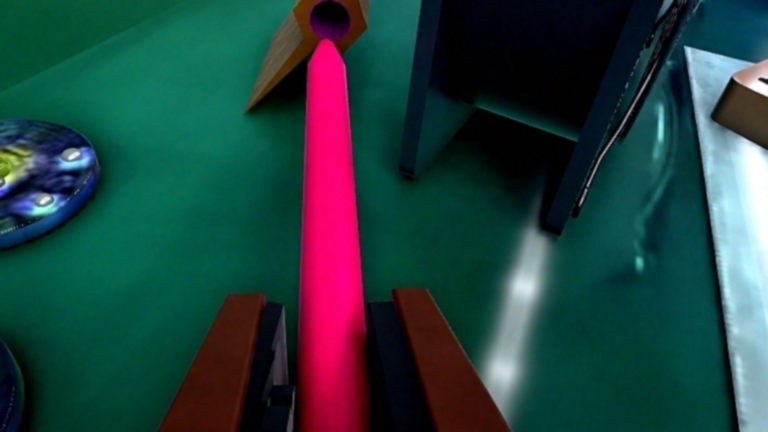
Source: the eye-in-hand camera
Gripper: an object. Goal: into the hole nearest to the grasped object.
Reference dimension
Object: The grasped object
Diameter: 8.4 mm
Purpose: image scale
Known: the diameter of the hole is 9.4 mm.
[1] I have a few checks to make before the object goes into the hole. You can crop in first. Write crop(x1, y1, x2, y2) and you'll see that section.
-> crop(230, 0, 380, 150)
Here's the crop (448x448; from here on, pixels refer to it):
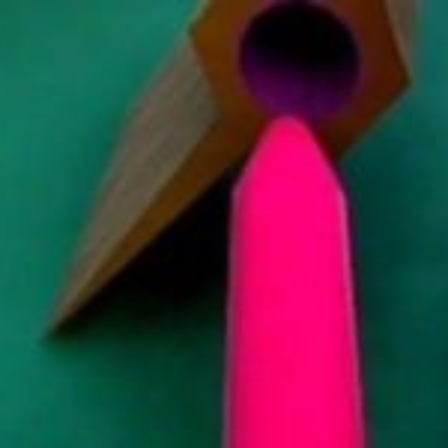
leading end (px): [287, 141]
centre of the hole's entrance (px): [299, 61]
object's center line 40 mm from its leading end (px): [292, 420]
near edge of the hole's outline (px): [311, 2]
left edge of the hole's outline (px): [239, 45]
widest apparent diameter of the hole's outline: 125 px
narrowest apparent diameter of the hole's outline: 113 px
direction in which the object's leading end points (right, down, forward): [-0.09, -0.66, 0.75]
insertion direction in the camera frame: [0.01, -0.67, 0.74]
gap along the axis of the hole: 1.7 mm
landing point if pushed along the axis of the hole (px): [289, 131]

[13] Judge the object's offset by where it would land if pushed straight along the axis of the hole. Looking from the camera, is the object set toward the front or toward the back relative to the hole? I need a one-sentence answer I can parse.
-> It is set toward the back.

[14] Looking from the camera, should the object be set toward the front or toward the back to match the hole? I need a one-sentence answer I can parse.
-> It should be set toward the front.

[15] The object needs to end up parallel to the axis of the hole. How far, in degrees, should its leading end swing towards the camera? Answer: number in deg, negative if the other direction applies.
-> 3

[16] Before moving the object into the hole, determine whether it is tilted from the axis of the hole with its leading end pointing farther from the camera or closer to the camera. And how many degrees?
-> farther, 3°

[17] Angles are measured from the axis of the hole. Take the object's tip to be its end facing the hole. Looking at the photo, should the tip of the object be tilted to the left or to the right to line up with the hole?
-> To the right.

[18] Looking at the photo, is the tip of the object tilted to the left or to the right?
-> To the left.
